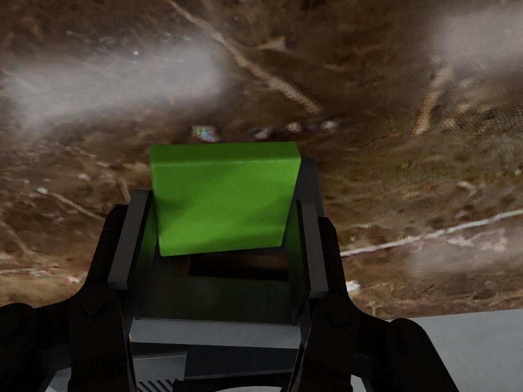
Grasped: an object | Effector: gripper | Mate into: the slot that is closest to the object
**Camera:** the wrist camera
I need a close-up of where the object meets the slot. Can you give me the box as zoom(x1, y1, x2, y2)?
zoom(40, 50, 340, 350)
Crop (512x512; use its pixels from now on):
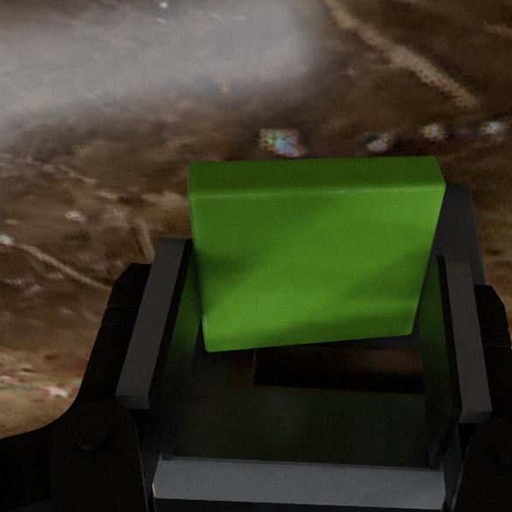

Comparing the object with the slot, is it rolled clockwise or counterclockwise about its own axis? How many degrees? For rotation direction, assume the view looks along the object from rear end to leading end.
10.3 deg counterclockwise

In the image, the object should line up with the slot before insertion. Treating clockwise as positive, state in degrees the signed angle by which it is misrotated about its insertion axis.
-10.3°

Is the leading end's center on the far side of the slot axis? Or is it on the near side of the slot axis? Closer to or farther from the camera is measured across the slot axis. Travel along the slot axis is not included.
Far side

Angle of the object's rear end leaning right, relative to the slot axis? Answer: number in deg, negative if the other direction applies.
-0.4

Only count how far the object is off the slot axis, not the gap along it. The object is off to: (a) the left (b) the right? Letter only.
a

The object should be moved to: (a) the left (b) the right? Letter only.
b

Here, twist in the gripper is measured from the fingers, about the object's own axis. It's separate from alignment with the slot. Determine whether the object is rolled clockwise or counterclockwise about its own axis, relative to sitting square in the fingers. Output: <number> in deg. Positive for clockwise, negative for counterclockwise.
-10.0

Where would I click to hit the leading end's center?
(309, 328)

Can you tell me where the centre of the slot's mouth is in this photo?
(359, 369)

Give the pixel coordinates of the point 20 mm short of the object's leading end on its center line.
(313, 272)

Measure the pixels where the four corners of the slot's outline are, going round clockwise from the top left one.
(255, 342), (459, 355), (464, 397), (250, 384)

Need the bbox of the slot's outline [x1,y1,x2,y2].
[250, 342, 464, 397]

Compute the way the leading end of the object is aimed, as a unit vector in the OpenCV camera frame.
[-0.12, 0.69, 0.72]

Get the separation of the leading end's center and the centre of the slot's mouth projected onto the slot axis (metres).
0.0074

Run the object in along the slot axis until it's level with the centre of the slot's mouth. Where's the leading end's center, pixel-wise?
(307, 346)

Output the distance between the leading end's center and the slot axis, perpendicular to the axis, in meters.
0.0139
